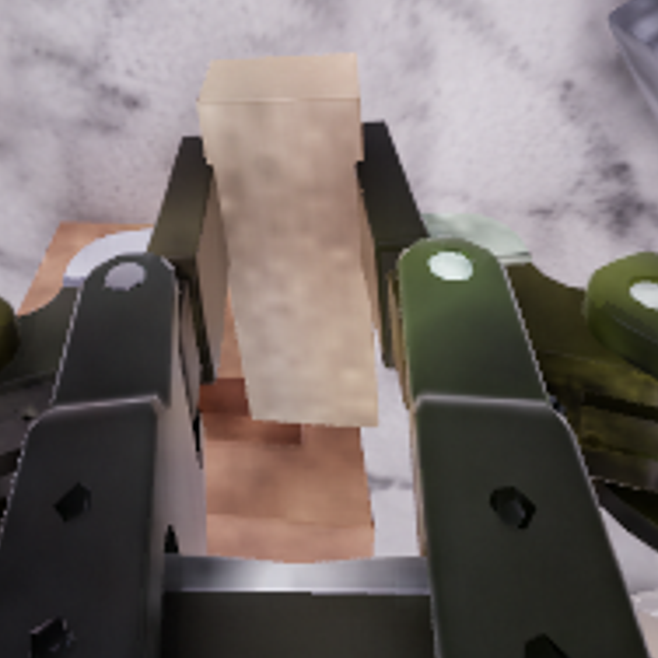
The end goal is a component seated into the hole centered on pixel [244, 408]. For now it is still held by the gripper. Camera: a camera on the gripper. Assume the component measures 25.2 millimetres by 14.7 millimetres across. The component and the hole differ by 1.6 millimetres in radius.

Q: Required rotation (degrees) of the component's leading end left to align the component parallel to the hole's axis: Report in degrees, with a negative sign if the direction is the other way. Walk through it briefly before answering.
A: Leading end at (315, 391)
50 mm back along its center line: (293, 200)
If it were straight, that would be at (322, 184)
The difference has a component of 29.7 px left
At about 5.6 px/mm, that's 29.7 / 5.6 = 5.3 mm
Its tail end leans asin(5.3 / 50) = 6° that way, so its leading end points right
Answer: 6
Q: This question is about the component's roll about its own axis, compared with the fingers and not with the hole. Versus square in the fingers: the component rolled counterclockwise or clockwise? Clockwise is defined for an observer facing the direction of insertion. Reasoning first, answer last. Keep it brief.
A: Across its leading end, its midline runs from (255, 388) to (377, 395)
Square in the fingers, that would run from (254, 393) to (376, 390)
So it's rolled about 5° clockwise
Answer: Clockwise
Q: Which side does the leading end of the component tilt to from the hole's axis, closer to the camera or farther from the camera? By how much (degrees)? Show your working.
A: Leading end at (315, 391)
50 mm back along its center line: (293, 200)
If it were straight, that would be at (322, 184)
The difference has a component of 14.9 px closer to the camera
At about 3.12 px/mm, that's 14.9 / 3.12 = 4.8 mm
Its tail end leans asin(4.8 / 50) = 6° that way, so its leading end points farther from the camera
Answer: 6 degrees farther
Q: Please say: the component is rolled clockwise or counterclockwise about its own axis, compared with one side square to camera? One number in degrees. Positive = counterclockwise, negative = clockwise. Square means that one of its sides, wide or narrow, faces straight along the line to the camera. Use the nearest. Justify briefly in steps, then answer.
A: Across its leading end, its midline runs from (255, 388) to (377, 395)
Square to the camera, that would run from (254, 395) to (376, 388)
So it's rolled about 7° clockwise
Answer: -7
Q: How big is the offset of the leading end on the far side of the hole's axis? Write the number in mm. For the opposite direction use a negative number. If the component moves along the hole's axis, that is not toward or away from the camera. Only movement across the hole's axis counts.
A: -14.4
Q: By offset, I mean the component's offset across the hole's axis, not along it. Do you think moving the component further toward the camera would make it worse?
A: Yes
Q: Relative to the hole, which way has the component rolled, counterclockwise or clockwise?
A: Clockwise
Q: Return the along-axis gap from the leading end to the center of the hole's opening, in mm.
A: 22.7
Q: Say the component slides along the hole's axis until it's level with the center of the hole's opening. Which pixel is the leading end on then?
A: (312, 470)
